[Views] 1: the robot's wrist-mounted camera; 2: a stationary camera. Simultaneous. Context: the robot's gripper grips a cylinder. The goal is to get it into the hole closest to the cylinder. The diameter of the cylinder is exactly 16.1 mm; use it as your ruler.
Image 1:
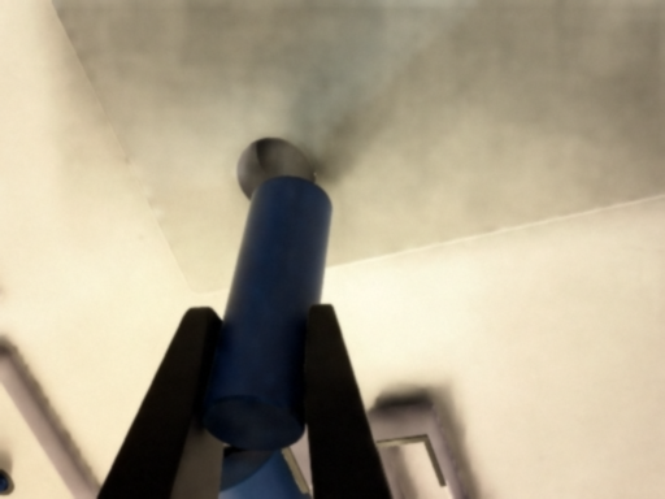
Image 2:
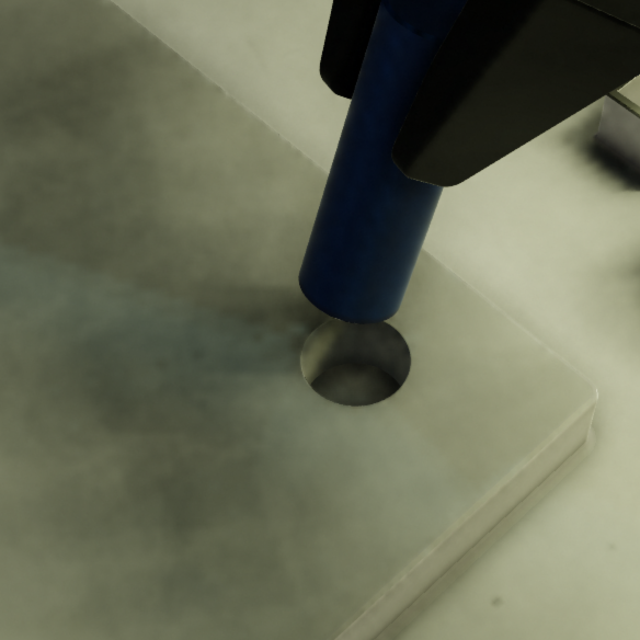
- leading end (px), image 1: (291, 205)
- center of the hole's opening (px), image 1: (275, 176)
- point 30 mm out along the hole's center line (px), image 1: (228, 241)
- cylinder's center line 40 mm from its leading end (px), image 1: (261, 376)
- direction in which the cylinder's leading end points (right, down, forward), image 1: [0.09, -0.73, 0.68]
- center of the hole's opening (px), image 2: (355, 359)
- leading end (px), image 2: (349, 290)
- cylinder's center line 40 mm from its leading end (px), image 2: (423, 68)
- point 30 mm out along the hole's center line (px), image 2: (357, 238)
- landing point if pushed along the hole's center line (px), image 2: (349, 326)
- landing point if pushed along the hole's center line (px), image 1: (303, 186)

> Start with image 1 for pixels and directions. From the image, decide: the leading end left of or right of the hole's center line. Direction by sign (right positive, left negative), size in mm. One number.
6

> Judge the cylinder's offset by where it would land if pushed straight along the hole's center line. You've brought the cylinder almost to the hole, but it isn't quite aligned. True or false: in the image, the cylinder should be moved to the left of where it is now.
True

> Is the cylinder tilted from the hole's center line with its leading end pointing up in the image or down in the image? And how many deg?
up, 19°

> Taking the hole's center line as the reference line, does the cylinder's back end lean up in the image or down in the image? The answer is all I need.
down

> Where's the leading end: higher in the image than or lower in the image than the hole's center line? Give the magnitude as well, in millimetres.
lower, 2 mm

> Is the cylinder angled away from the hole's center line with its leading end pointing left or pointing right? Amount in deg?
left, 6°

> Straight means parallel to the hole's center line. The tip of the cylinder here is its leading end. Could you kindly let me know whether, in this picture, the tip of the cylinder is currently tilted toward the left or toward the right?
The tip is tilted toward the left.
